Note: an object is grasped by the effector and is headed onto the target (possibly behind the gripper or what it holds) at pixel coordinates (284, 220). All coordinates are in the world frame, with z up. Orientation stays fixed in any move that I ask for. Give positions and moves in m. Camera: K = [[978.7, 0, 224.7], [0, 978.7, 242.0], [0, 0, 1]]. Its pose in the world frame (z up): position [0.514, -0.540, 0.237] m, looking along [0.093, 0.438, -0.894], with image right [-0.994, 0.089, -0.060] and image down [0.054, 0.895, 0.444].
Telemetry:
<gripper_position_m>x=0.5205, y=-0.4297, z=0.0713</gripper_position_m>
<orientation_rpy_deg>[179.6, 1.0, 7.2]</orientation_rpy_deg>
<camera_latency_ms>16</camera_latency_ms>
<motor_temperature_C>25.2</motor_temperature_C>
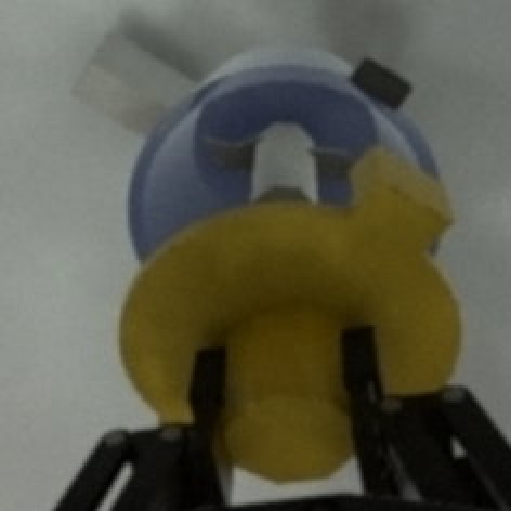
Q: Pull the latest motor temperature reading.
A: 25.2 C
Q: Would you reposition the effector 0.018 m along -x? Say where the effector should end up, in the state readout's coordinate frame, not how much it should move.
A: x=0.5025, y=-0.4297, z=0.0713
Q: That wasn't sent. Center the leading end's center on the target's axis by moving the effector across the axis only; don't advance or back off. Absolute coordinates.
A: x=0.5201, y=-0.4453, z=0.0713
